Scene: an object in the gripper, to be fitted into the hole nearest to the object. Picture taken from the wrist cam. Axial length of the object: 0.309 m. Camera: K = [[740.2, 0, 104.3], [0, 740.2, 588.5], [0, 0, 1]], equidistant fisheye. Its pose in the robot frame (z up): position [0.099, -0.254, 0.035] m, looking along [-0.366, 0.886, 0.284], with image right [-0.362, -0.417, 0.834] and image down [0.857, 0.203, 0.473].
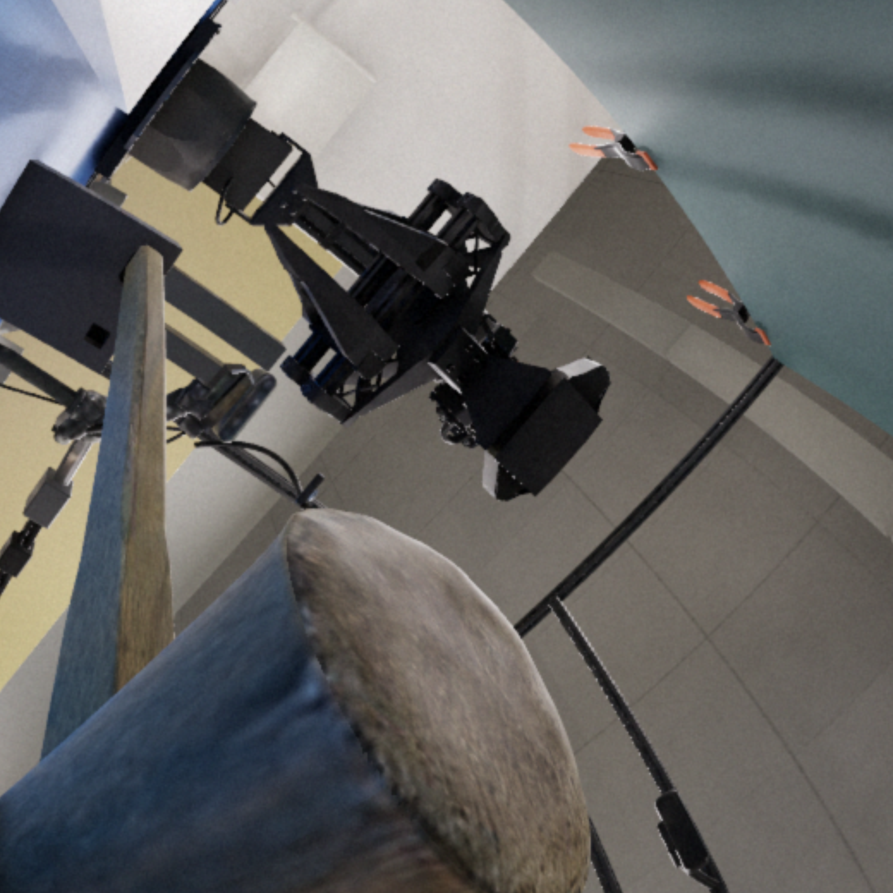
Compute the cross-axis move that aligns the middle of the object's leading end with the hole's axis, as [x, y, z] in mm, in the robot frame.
[4.0, 5.0, 1.1]

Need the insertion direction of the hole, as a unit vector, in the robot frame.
[-0.78, 0.62, 0.00]

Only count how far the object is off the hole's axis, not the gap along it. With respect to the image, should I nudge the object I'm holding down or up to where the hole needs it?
down

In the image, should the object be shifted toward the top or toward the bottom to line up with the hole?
Toward the bottom

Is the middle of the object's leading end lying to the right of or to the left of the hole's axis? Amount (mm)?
3 mm right

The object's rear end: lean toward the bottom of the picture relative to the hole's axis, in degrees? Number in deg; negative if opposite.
9

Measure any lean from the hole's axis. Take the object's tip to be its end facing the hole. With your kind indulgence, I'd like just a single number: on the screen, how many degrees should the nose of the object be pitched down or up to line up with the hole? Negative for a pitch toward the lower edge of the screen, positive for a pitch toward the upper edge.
-9°

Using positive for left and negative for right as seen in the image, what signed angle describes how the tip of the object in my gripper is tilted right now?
-3°

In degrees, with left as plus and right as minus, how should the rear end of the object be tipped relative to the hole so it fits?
-3°

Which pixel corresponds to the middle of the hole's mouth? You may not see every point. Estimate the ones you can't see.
[137, 273]

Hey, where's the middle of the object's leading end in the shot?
[144, 264]

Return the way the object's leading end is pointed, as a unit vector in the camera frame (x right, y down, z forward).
[0.07, -0.67, 0.74]

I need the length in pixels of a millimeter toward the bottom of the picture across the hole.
2.1

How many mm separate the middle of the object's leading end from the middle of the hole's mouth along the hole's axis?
Hard to tell when looking along the axis: roughly 0 to 33 mm. A look from the side would help.

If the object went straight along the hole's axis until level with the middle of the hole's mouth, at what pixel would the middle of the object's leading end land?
[143, 260]
